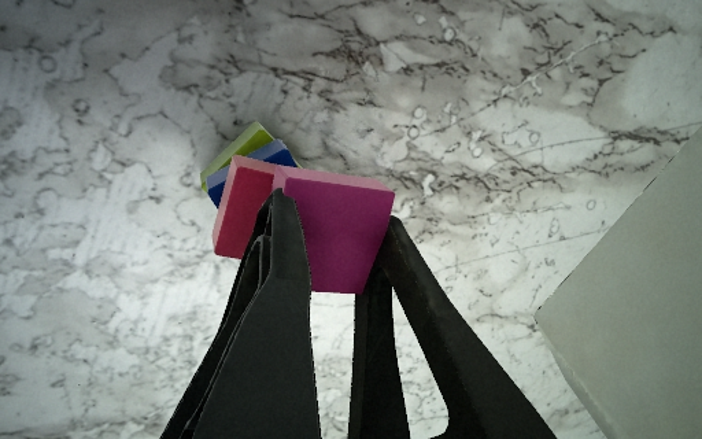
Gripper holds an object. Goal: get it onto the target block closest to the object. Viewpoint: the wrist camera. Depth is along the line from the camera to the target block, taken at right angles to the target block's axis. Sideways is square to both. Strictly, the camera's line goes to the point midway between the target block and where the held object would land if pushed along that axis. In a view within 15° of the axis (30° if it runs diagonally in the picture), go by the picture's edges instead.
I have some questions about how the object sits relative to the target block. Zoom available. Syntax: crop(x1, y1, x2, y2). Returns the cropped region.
crop(200, 90, 470, 360)
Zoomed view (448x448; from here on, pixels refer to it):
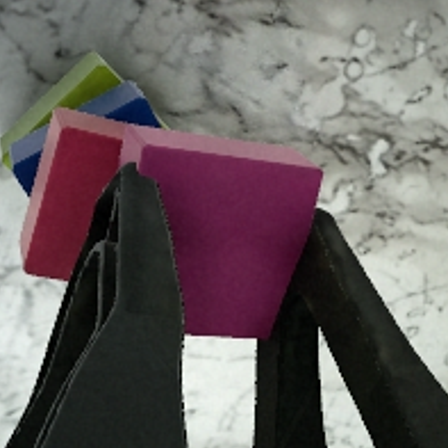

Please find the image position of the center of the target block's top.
(122, 219)

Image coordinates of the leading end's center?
(195, 220)

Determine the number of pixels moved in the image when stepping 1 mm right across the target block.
5.4

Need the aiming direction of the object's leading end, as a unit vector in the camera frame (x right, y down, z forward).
[-0.32, -0.32, 0.89]

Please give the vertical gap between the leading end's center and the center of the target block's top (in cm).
1.66

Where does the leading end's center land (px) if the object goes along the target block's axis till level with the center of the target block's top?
(174, 187)

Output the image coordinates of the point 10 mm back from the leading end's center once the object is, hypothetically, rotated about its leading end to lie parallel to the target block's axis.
(210, 243)

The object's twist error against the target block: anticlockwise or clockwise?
The twist error is anticlockwise.

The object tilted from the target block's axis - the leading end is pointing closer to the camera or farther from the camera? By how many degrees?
2° farther

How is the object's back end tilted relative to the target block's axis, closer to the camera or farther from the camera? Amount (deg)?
2° closer

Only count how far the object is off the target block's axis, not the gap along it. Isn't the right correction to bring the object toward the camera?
No

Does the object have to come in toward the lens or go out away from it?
out

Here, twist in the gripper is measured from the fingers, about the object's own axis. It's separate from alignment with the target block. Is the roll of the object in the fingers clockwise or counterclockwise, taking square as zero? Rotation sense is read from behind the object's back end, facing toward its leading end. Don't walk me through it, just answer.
counterclockwise
